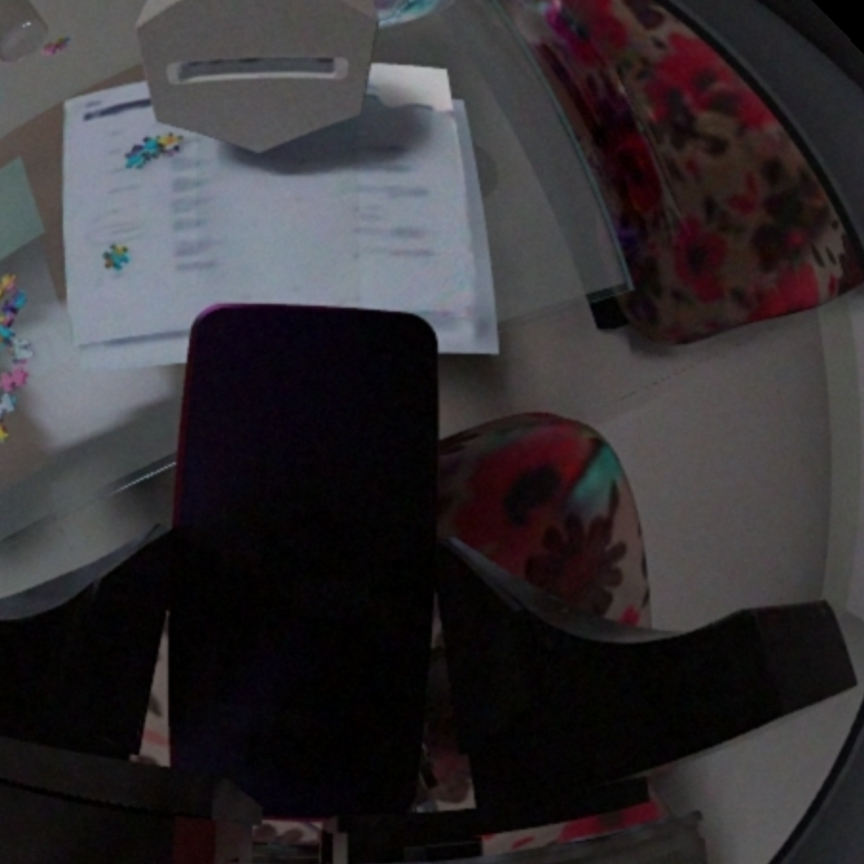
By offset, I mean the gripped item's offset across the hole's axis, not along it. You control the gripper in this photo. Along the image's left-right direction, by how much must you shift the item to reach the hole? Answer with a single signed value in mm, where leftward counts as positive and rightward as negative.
+23.5 mm
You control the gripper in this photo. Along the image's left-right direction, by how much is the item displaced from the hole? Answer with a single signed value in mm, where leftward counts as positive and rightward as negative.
-23.5 mm
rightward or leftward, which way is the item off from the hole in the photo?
rightward
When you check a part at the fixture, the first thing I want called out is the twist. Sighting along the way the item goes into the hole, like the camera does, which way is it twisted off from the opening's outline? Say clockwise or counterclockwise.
counterclockwise
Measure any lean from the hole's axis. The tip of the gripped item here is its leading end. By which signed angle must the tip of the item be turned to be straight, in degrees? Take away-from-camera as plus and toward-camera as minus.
+4°
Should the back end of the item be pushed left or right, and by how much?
Right, 5°
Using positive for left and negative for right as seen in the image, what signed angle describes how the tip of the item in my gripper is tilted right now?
-5°
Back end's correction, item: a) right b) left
a
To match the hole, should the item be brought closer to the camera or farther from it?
Farther
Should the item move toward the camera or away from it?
away
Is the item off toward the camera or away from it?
toward
